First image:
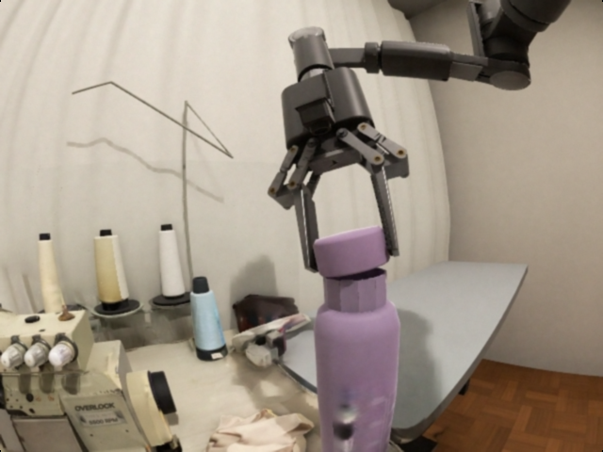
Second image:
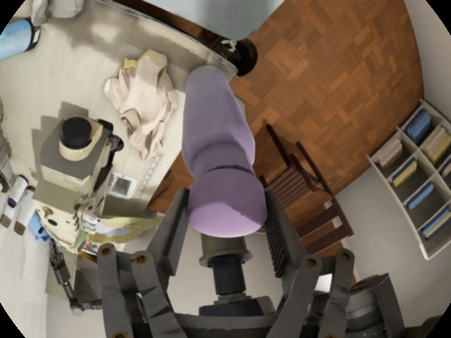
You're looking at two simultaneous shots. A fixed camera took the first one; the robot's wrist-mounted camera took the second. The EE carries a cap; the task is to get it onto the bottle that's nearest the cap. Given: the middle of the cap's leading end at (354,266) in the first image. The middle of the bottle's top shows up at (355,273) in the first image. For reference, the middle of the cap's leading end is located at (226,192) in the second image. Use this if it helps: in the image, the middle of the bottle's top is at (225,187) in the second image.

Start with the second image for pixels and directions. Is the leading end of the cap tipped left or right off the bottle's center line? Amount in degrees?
right, 9°

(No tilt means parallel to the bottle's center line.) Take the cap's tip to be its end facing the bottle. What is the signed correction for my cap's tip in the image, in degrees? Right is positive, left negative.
-9°

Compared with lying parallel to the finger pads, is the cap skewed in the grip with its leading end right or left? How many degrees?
left, 1°
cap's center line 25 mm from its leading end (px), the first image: (347,235)
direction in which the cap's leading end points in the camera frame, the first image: [0.23, 0.97, -0.03]
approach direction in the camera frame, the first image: [0.08, 1.00, 0.02]
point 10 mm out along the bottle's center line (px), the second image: (227,197)
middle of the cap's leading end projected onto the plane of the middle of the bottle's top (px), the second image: (225,187)
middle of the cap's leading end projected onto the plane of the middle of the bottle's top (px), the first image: (355,273)

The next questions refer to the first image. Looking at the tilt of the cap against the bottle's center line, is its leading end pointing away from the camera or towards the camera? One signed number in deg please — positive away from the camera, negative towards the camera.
-1

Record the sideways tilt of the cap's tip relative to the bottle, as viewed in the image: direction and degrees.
Right, 9°

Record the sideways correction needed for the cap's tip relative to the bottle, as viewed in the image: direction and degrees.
Left, 9°
